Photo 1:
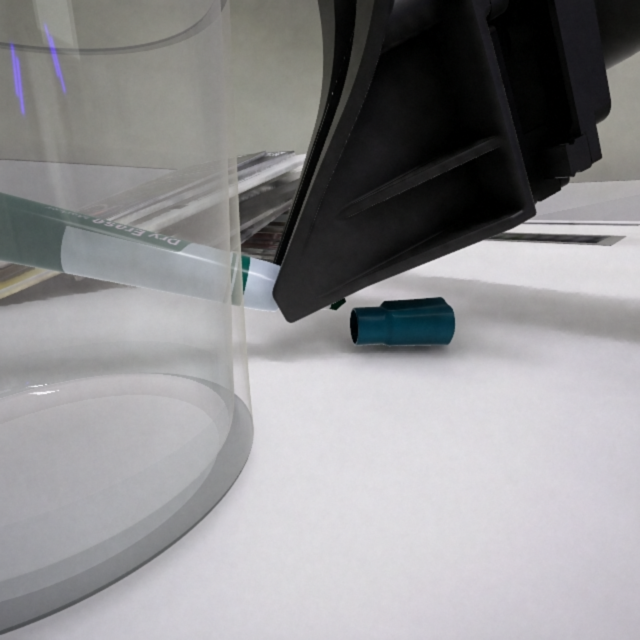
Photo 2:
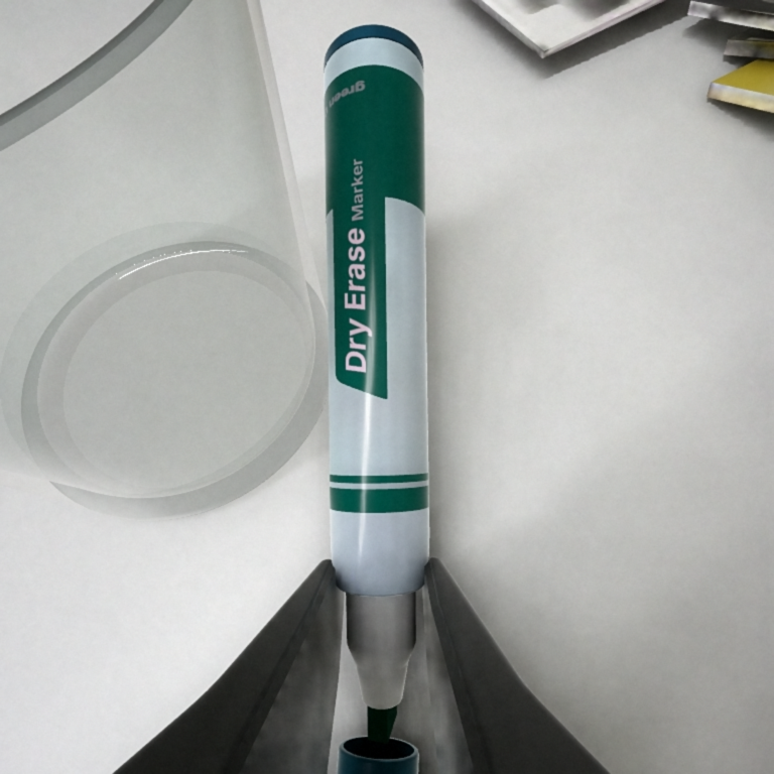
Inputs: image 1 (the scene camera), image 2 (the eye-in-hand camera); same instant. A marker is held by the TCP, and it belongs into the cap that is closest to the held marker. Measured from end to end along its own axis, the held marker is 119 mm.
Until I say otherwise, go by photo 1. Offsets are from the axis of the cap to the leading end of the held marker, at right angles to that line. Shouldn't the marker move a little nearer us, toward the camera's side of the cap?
No

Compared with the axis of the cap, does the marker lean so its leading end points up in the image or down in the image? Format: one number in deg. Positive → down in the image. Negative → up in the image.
14

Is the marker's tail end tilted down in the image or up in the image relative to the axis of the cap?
up

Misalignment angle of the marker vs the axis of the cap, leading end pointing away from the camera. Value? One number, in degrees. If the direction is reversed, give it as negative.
8

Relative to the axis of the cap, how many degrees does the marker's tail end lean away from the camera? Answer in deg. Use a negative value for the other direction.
-8

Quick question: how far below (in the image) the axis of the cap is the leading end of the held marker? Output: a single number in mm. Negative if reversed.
-9.0

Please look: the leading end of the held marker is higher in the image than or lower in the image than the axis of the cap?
higher
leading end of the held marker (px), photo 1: (343, 302)
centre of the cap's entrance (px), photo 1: (354, 326)
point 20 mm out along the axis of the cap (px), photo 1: (299, 329)
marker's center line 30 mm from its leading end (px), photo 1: (261, 283)
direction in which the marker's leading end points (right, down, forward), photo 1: [0.94, 0.20, 0.28]
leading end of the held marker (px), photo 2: (381, 736)
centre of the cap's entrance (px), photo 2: (378, 747)
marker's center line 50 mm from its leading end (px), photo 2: (377, 422)
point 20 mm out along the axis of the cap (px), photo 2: (385, 619)
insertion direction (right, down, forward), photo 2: [-0.06, 0.92, -0.40]
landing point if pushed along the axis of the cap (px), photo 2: (379, 765)
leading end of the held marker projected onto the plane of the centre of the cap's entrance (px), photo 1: (354, 302)

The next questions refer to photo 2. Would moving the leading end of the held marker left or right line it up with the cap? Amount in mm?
left, 0.3 mm
